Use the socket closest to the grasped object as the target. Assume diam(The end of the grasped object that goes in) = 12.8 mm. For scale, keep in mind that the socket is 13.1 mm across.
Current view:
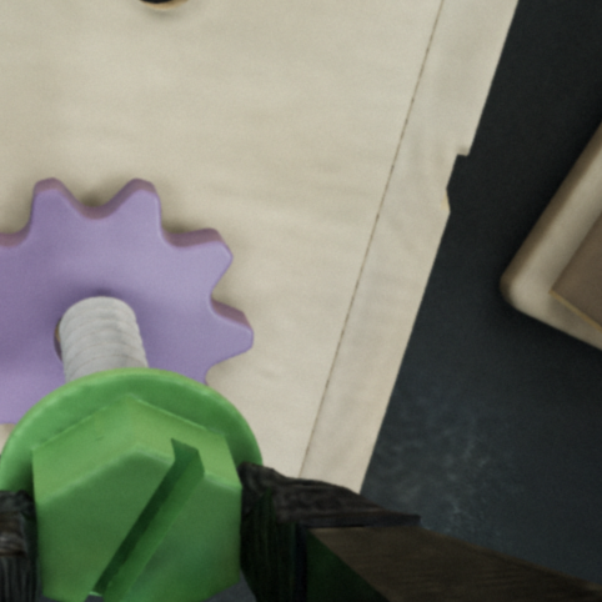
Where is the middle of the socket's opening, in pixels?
(93, 339)
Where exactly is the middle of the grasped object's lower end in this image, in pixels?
(101, 323)
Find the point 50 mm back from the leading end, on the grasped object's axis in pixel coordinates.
(136, 499)
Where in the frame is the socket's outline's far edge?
(98, 375)
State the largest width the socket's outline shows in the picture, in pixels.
78 px
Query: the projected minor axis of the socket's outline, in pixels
73 px
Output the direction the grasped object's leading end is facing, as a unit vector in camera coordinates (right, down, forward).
[-0.02, -0.45, 0.89]
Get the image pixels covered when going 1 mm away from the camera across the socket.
5.6
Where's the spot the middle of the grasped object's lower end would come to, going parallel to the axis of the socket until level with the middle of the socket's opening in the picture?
(99, 314)
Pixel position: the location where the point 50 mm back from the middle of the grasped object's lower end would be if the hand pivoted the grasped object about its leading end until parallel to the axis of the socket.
(122, 459)
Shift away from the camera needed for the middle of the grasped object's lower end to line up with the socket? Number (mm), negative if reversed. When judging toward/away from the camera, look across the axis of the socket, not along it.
4.2
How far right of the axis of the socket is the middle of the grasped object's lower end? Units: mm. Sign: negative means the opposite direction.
1.7
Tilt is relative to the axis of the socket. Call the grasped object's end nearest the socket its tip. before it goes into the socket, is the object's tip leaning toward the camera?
yes
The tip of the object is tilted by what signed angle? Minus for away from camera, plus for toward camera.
+7°
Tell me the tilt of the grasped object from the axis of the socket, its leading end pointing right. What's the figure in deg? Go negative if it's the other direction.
-1
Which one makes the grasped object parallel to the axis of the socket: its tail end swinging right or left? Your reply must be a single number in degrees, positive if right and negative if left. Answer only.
-1
